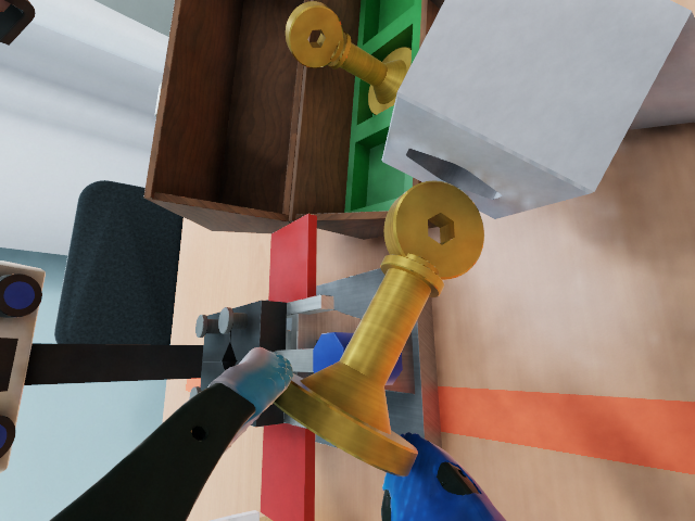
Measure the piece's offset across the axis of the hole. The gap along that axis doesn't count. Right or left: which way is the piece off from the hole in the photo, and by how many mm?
Right, 3.0 mm
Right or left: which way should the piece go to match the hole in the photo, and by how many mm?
Left, 3.0 mm
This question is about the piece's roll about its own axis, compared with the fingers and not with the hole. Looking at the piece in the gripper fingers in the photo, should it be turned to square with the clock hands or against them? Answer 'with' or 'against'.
with
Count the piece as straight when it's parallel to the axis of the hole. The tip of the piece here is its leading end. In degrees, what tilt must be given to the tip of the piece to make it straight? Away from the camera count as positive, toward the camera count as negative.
-17°
